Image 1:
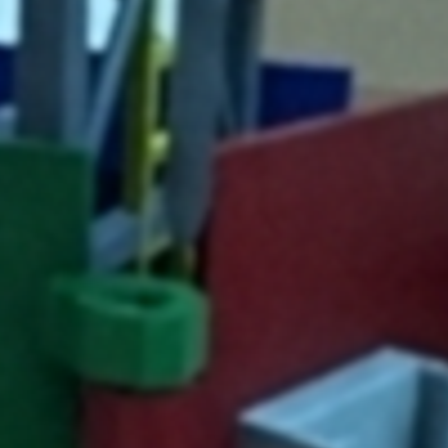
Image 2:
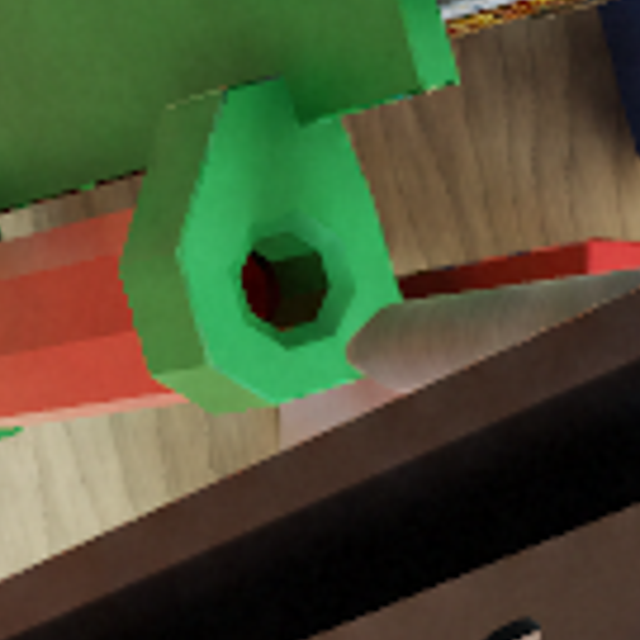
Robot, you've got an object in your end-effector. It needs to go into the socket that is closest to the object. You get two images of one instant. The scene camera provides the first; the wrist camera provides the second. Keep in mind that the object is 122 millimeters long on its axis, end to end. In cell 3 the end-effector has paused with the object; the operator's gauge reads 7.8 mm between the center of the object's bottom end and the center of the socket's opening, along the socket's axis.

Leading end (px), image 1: (181, 248)
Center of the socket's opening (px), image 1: (139, 295)
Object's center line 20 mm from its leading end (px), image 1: (193, 96)
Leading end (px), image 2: (358, 352)
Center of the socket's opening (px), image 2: (293, 279)
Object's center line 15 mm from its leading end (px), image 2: (470, 338)
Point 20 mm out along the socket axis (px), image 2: (434, 249)
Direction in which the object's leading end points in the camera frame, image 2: [-0.56, 0.03, 0.83]
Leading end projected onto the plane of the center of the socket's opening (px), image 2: (305, 361)
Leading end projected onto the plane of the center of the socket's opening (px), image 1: (178, 304)
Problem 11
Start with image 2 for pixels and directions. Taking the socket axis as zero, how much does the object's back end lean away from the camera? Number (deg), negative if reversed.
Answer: +1
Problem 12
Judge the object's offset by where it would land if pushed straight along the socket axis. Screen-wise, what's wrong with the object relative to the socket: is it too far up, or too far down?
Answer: It's too far down on the screen.
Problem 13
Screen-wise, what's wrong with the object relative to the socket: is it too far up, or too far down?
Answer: It's too far down on the screen.
